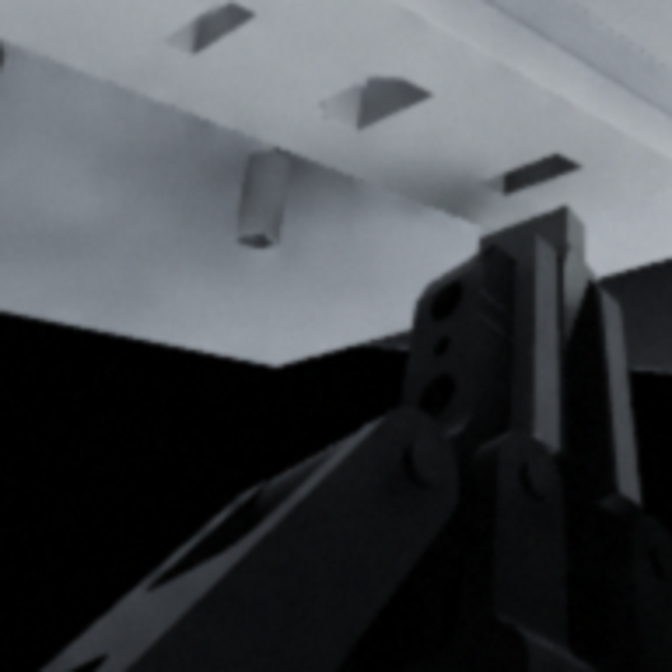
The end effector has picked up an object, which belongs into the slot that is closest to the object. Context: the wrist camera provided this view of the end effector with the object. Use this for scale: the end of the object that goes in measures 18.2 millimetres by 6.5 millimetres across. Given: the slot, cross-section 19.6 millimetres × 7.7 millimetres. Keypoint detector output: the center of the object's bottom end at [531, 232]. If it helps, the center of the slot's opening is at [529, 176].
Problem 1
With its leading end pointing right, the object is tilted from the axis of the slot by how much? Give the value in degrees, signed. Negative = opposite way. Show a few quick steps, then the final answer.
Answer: Leading end at [531, 232]
10 mm back along its center line: [529, 277]
If it were straight, that would be at [532, 288]
The difference has a component of 3.0 px left
At about 5.86 px/mm, that's 3.0 / 5.86 = 0.5 mm
Its tail end leans asin(0.5 / 10) = 3° that way, so its leading end points right
=> 3
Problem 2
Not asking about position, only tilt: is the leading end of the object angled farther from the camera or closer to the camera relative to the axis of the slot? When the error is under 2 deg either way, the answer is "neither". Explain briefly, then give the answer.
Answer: If it were straight, the object would be seen about 69° from end-on
It's seen about 48° from end-on
Its tail end leans 69 - 48 = 21° closer to the camera, so its leading end points farther from the camera
=> Farther
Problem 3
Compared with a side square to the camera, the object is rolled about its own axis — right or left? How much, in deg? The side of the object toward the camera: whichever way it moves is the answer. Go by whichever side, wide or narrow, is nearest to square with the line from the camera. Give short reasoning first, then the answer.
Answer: Across its leading end, its midline runs from [488, 248] to [576, 216]
Square to the camera, that would run from [480, 229] to [582, 235]
So it's rolled about 33° left
=> 33 deg left
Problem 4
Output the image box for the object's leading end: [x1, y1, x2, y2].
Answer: [479, 204, 585, 259]
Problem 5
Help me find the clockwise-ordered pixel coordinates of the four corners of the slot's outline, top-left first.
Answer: [475, 184], [556, 154], [584, 167], [504, 196]
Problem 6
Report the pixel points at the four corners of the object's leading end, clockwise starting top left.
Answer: [479, 237], [567, 204], [585, 227], [498, 259]
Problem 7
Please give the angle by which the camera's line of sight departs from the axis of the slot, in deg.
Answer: 66
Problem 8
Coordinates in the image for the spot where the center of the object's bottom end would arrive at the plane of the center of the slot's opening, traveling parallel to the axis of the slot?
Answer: [531, 179]
